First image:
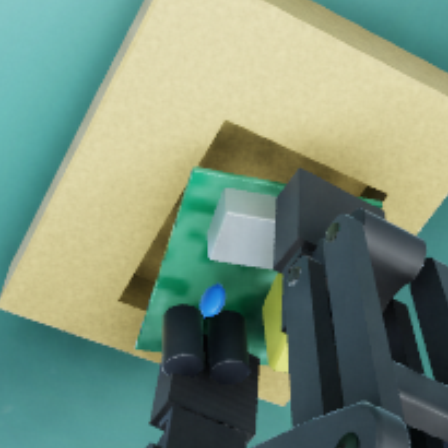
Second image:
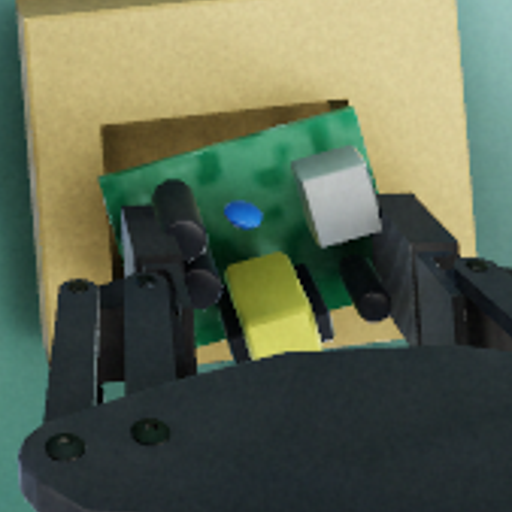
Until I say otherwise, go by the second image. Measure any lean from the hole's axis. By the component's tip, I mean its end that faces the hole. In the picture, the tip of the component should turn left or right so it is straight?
left

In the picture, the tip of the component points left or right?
right

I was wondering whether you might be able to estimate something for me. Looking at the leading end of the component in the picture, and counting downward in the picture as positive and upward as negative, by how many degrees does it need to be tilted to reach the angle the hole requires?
+5°

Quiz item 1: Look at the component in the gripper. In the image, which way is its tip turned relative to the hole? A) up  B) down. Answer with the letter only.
A

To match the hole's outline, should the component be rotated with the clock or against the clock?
with

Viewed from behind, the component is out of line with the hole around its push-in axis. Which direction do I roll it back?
Clockwise

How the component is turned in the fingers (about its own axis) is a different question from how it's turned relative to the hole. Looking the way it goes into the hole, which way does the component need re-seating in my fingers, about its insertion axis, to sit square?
Clockwise
